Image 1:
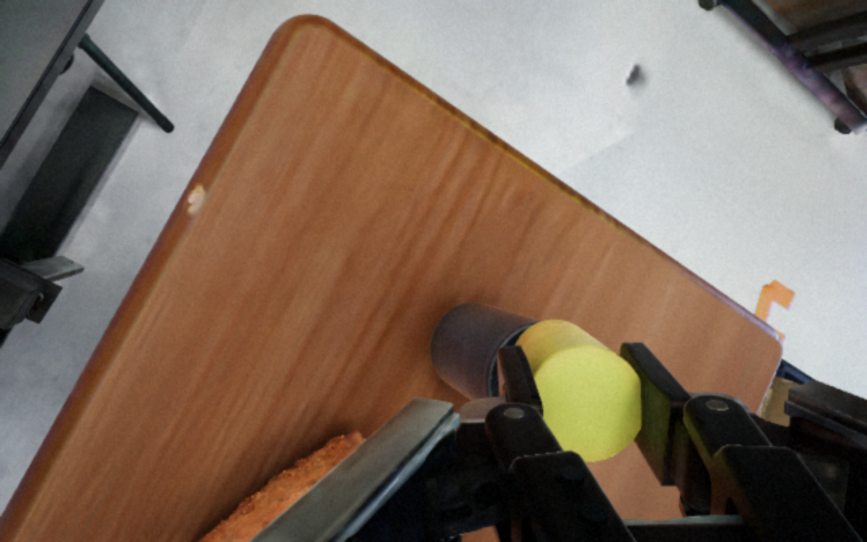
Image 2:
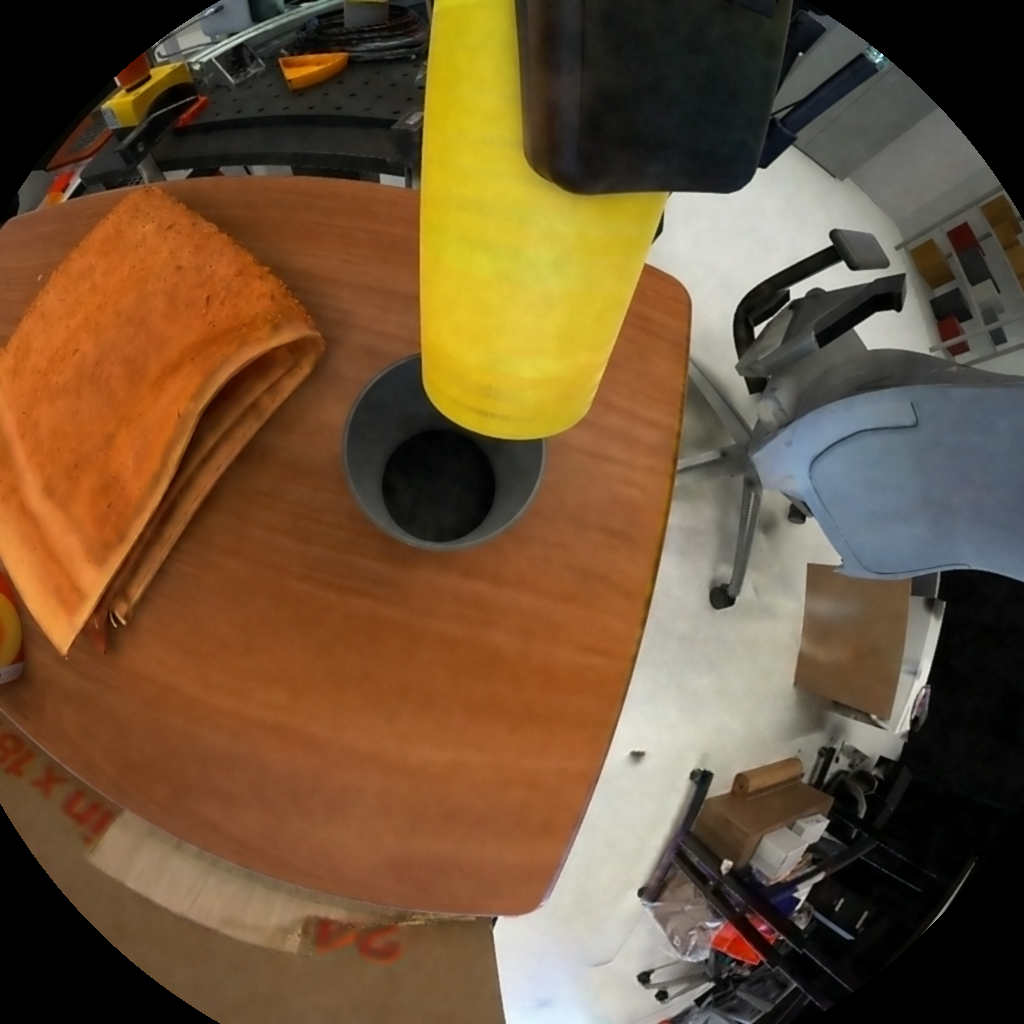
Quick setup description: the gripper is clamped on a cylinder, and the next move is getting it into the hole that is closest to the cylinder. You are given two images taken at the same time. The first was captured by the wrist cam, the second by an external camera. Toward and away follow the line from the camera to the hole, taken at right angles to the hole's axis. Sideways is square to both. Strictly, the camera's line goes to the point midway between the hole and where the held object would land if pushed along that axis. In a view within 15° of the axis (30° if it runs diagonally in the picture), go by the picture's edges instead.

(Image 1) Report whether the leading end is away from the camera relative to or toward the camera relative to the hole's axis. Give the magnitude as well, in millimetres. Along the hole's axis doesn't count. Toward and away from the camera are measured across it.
Toward, 9.9 mm
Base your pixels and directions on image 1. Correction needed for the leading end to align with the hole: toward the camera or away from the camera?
Away
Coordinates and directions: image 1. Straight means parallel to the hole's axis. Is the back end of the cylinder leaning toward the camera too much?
Yes
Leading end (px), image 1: (554, 360)
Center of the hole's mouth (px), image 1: (538, 378)
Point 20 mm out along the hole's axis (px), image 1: (568, 392)
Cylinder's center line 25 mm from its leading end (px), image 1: (565, 375)
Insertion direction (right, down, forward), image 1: [-0.37, -0.09, 0.93]
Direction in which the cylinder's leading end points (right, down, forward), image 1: [0.07, -0.03, 1.00]
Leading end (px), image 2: (509, 375)
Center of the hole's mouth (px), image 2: (445, 444)
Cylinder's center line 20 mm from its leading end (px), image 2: (527, 272)
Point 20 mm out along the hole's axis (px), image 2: (450, 414)
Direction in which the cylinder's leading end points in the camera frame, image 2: [-0.13, 0.50, 0.86]
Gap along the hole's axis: 18.5 mm
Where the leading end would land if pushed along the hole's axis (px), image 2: (492, 409)
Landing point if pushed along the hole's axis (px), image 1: (527, 349)
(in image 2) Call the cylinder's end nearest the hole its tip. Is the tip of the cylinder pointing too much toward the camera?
Yes
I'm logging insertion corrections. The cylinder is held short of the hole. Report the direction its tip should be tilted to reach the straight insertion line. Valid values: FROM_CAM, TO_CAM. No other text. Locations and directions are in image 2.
FROM_CAM
